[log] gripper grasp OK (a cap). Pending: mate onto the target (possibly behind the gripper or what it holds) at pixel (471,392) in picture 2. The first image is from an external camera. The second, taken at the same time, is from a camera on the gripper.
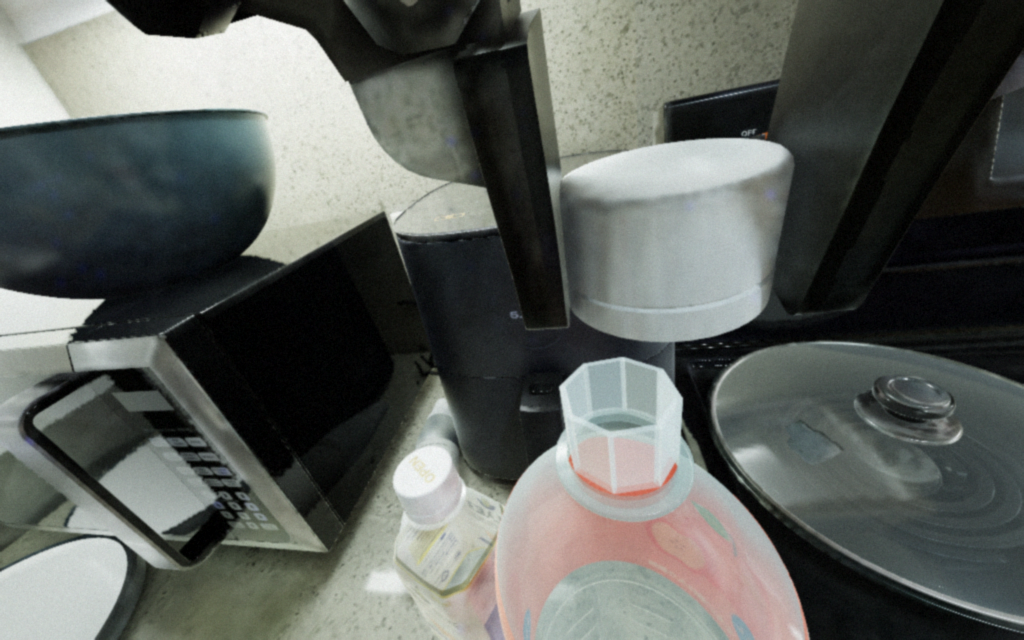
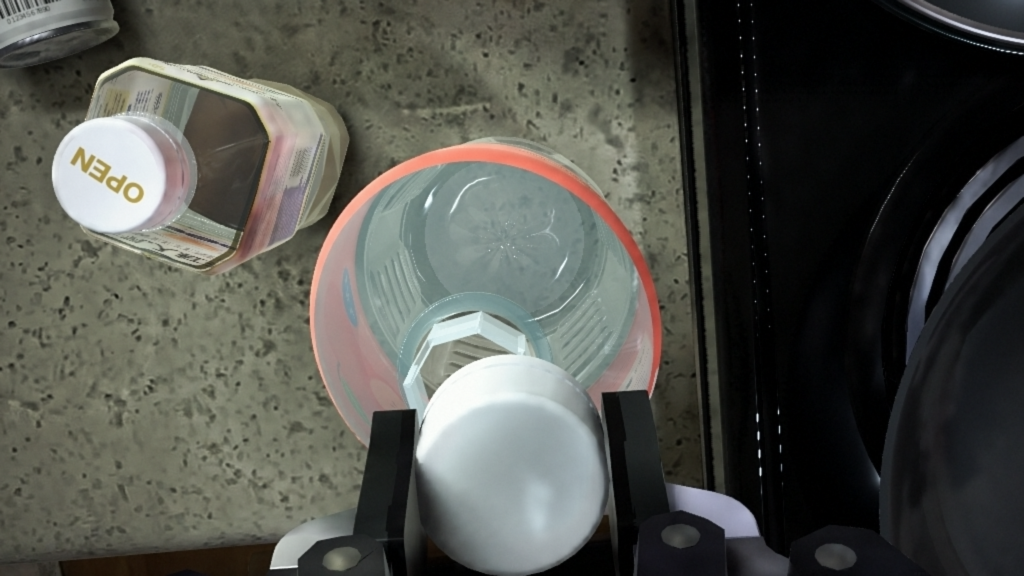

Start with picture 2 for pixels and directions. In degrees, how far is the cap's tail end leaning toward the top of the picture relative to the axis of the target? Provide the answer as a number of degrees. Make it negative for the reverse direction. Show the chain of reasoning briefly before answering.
Leading end at (511, 442)
20 mm back along its center line: (508, 487)
If it were straight, that would be at (510, 477)
The difference has a component of 9.7 px toward the bottom of the picture
At about 6.35 px/mm, that's 9.7 / 6.35 = 1.5 mm
Its tail end leans asin(1.5 / 20) = 4° that way, so its leading end points toward the top of the picture
So: -4
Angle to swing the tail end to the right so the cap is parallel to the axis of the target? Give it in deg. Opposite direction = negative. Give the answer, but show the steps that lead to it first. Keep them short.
Leading end at (511, 442)
20 mm back along its center line: (508, 487)
If it were straight, that would be at (510, 477)
The difference has a component of 2.3 px to the left
At about 6.56 px/mm, that's 2.3 / 6.56 = 0.4 mm
Its tail end leans asin(0.4 / 20) = 1° that way, so its leading end points to the right
So: 1
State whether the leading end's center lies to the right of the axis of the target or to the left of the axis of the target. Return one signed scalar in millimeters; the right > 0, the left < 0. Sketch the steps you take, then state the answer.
Leading end at (511, 442), target at (471, 392)
Gap along the axis ≈ 25.9 mm
Pushed straight on, it lands at (512, 406)
Its miss has a component of 41.7 px to the right
Scale that way ≈ 5.27 px/mm
Offset = 41.7 / 5.27 = 7.9 mm
So: 7.9
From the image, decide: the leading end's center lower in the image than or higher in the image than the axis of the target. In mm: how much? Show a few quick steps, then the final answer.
Leading end at (511, 442), target at (471, 392)
Gap along the axis ≈ 25.9 mm
Pushed straight on, it lands at (512, 406)
Its miss has a component of 14.0 px toward the bottom of the picture
Scale that way ≈ 5.15 px/mm
Offset = 14.0 / 5.15 = 2.7 mm
So: lower, 2.7 mm
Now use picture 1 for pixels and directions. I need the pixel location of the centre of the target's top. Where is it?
(617, 391)
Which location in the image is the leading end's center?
(658, 288)
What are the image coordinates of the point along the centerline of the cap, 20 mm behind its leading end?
(659, 165)
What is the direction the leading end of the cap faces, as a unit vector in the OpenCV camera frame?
[0.22, 0.82, 0.53]
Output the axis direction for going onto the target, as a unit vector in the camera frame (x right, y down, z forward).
[0.18, 0.86, 0.48]
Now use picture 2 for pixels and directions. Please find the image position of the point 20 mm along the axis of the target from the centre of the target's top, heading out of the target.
(466, 418)
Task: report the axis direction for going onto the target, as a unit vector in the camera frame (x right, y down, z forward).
[0.01, -0.14, 0.99]
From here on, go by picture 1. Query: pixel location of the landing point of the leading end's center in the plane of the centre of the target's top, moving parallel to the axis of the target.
(657, 401)
